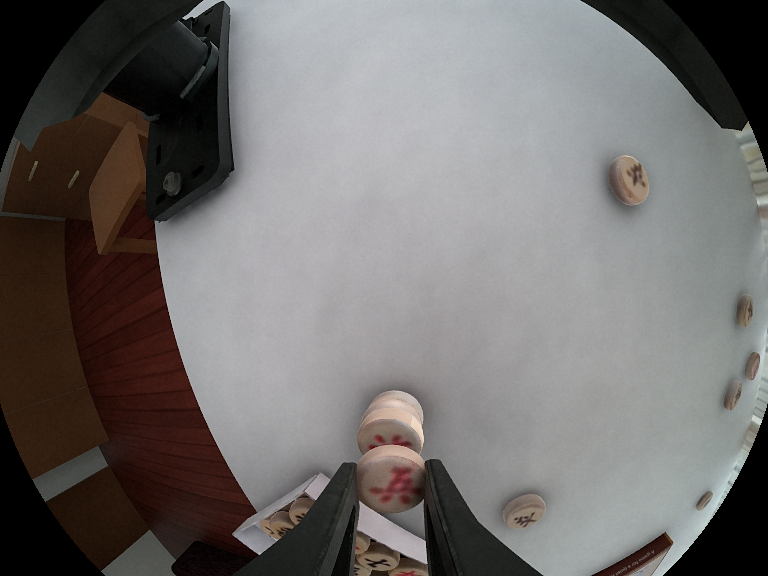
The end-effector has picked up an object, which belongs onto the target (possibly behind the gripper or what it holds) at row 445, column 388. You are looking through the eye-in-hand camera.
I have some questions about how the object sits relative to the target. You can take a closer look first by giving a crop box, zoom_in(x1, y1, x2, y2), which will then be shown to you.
zoom_in(340, 390, 470, 520)
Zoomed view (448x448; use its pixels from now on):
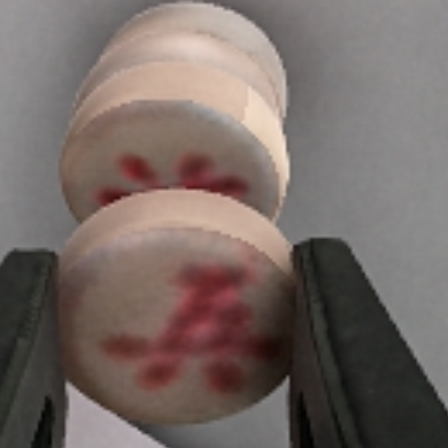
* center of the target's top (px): (168, 192)
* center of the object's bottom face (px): (177, 288)
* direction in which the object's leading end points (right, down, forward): [0.04, 0.14, 0.99]
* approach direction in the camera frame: [0.14, -0.05, 0.99]
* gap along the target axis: 1.06 cm
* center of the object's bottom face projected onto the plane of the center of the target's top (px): (188, 230)
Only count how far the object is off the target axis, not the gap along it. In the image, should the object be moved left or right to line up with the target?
Left
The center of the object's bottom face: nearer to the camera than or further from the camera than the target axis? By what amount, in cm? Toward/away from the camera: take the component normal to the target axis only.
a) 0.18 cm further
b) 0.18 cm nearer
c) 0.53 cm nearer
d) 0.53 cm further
d
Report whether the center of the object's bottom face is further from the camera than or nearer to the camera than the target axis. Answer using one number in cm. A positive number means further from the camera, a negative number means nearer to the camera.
0.53
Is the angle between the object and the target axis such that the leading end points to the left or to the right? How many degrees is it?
left, 4 degrees
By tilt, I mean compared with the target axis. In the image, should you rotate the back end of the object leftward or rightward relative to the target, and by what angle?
Leftward, 4°
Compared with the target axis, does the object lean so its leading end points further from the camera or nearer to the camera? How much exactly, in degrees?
further, 12 degrees
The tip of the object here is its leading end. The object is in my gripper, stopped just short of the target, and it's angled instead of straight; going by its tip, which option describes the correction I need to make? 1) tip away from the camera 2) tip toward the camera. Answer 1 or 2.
2
